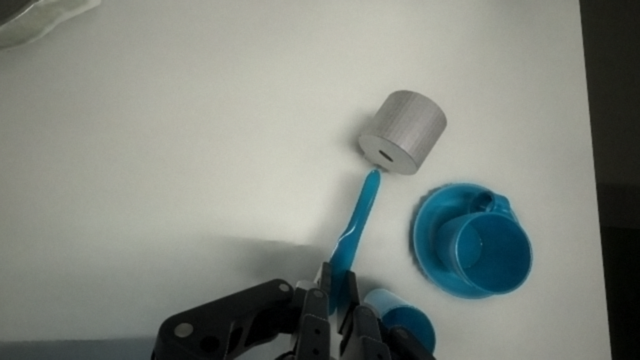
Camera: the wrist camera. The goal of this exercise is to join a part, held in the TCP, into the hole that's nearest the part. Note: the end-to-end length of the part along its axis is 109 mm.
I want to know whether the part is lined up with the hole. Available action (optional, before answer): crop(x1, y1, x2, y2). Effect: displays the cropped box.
crop(330, 130, 440, 240)
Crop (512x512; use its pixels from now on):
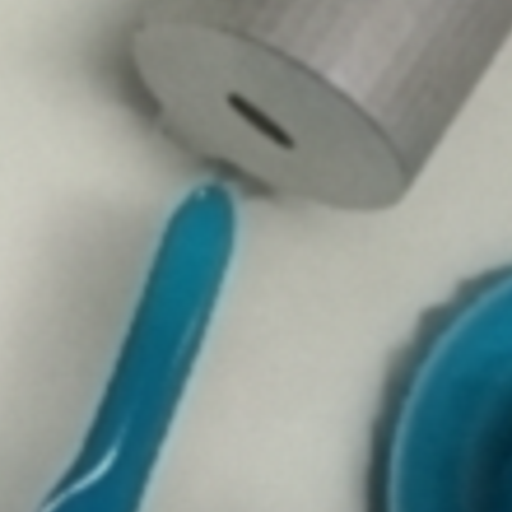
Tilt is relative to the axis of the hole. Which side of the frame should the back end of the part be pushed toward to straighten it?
Left
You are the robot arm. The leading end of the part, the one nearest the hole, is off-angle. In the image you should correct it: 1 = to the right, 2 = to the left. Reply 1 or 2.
1
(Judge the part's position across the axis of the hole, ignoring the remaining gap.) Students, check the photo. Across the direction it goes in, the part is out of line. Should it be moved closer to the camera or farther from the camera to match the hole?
Farther
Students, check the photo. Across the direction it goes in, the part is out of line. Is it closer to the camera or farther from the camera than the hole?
Closer
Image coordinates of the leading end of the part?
[218, 188]
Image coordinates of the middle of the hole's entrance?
[260, 121]
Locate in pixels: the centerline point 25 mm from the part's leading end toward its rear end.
[165, 329]
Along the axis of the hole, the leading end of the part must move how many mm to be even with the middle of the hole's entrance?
15.2 mm
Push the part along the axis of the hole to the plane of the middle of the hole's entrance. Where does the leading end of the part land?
[267, 115]
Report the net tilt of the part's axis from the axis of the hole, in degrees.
13
